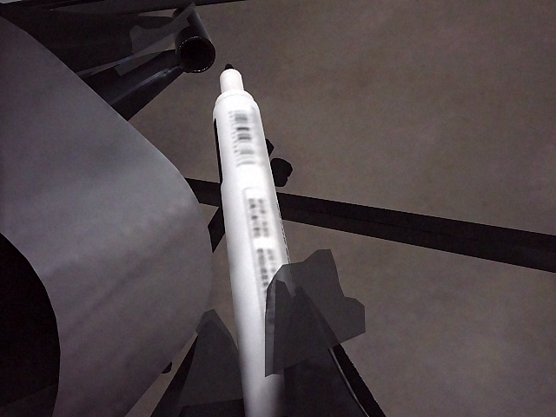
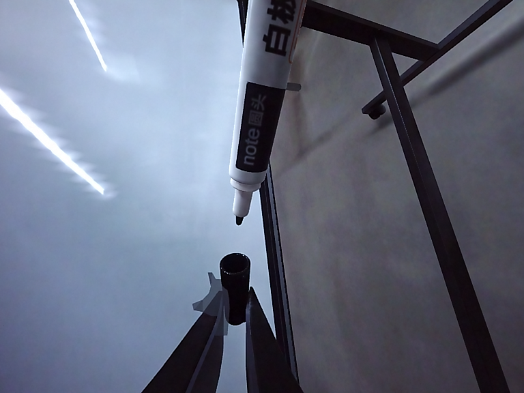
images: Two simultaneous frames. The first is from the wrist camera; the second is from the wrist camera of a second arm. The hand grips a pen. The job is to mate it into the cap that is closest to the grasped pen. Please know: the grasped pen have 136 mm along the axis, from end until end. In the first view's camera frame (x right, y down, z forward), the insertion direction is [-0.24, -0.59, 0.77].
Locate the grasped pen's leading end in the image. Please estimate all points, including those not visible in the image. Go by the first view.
(228, 64)
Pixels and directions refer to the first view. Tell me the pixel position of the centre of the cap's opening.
(196, 55)
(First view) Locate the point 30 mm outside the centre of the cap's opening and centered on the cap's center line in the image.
(208, 92)
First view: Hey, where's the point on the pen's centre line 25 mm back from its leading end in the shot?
(235, 109)
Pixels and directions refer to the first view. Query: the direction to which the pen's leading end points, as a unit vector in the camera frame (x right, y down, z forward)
[-0.14, -0.73, 0.67]
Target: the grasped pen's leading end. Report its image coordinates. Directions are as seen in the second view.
(238, 224)
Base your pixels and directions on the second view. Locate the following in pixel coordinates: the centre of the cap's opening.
(235, 262)
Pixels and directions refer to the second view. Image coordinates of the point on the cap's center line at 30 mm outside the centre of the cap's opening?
(234, 205)
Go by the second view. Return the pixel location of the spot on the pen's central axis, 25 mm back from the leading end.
(246, 179)
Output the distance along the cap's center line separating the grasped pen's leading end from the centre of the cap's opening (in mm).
15
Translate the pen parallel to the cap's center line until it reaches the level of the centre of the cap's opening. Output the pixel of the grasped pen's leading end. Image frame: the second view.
(238, 249)
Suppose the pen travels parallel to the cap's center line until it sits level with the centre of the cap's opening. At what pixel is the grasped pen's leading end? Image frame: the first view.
(221, 48)
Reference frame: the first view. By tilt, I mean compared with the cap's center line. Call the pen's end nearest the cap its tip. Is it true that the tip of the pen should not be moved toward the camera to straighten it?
Yes
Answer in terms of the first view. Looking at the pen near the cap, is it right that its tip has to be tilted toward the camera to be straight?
No
